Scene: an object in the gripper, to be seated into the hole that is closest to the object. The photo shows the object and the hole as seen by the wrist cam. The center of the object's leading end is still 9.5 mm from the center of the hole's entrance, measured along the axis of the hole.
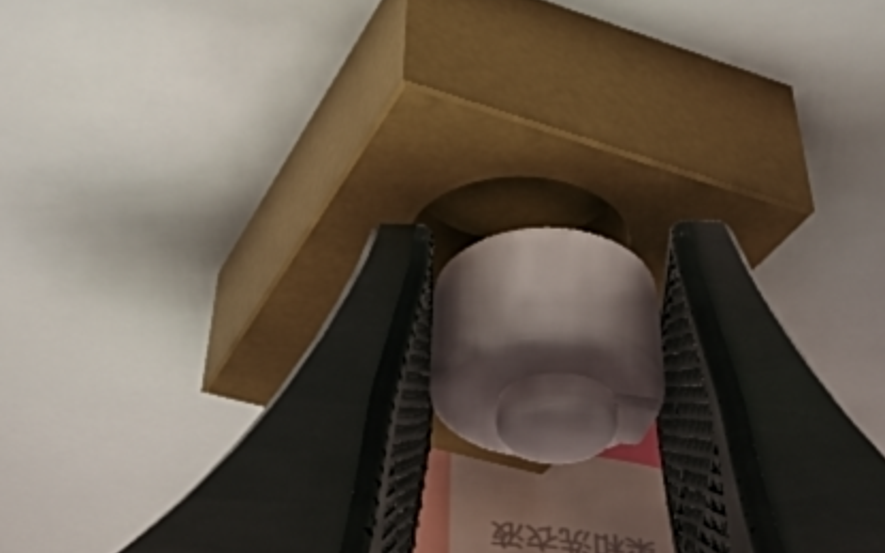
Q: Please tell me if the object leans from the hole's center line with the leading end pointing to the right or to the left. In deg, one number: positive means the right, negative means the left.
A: 0

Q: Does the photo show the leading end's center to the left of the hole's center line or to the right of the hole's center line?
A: Right

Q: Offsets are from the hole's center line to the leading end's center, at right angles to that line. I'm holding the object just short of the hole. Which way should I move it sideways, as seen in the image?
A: Left.

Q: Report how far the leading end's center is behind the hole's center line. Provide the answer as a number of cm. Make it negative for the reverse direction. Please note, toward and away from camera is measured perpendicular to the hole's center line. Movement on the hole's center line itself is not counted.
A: -0.4

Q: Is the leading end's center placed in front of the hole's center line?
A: Yes

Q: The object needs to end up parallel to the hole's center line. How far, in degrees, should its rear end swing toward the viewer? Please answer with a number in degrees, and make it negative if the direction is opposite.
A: 0

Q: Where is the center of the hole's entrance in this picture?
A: (518, 247)

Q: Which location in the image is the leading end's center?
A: (544, 291)

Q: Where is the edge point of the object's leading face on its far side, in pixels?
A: (545, 352)

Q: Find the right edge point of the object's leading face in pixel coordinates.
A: (656, 289)

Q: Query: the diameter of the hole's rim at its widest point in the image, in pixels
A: 224 px

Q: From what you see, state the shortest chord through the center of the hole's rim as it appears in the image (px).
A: 134 px

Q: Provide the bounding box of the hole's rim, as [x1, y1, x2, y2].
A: [406, 176, 630, 310]

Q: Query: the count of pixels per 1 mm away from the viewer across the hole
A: 5.0

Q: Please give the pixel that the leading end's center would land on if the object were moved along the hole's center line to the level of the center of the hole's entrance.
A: (542, 224)
